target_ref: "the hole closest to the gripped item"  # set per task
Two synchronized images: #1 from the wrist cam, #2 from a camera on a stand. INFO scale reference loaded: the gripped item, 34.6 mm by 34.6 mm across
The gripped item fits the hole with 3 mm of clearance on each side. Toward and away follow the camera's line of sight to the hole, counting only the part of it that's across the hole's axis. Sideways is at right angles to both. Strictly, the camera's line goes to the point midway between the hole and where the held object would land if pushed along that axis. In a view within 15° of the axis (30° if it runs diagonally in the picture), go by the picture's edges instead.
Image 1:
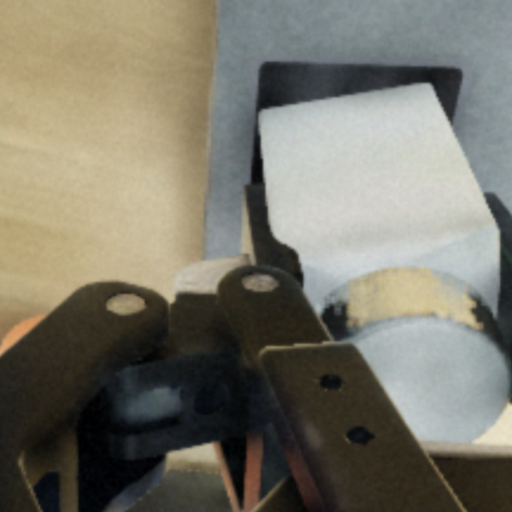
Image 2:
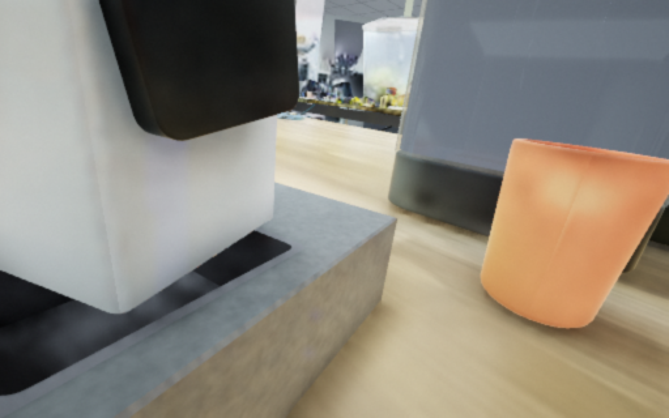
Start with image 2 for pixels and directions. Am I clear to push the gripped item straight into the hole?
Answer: No. Roll the gripped item 13° clockwise, as seen from its rear end. Then slide it straight in.
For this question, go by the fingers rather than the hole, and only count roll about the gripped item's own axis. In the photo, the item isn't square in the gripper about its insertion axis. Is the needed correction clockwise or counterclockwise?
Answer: Clockwise
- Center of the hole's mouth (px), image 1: (349, 151)
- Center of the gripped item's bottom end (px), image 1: (351, 165)
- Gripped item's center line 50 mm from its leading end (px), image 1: (393, 329)
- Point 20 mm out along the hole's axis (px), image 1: (363, 206)
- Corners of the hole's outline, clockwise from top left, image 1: (259, 61), (464, 67), (428, 230), (246, 225)
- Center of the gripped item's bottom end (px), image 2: (139, 231)
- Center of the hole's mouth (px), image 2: (128, 247)
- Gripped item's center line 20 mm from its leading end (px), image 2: (124, 112)
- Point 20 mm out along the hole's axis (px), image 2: (114, 127)
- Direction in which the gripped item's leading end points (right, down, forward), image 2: [-0.11, 0.93, 0.34]
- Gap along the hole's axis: 0.0022 m
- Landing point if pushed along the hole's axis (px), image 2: (140, 242)
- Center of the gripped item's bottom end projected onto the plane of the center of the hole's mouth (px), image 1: (350, 160)
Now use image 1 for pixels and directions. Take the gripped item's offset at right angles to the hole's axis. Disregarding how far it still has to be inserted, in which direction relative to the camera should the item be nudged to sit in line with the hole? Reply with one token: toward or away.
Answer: toward
